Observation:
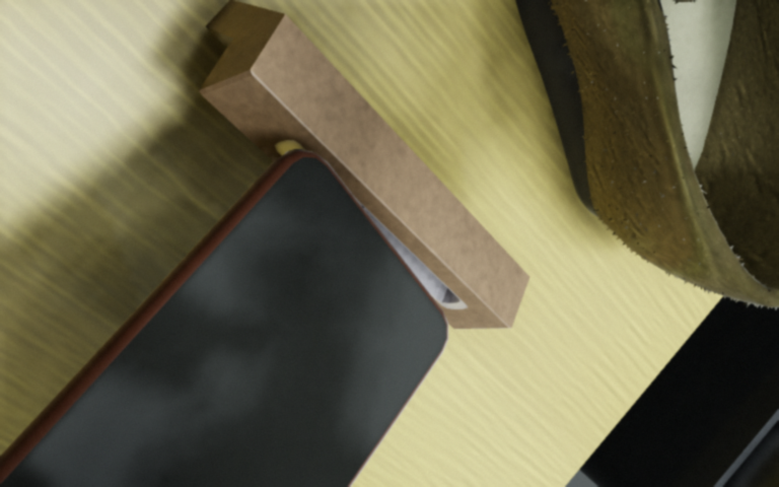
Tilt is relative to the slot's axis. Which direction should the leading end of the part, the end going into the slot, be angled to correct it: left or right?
left
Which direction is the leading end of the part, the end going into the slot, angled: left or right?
right
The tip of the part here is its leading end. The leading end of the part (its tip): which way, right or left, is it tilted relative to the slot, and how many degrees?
Right, 12°
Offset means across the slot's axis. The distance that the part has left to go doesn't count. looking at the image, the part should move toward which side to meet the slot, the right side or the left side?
the left side
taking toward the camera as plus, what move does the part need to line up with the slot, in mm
-13.9 mm
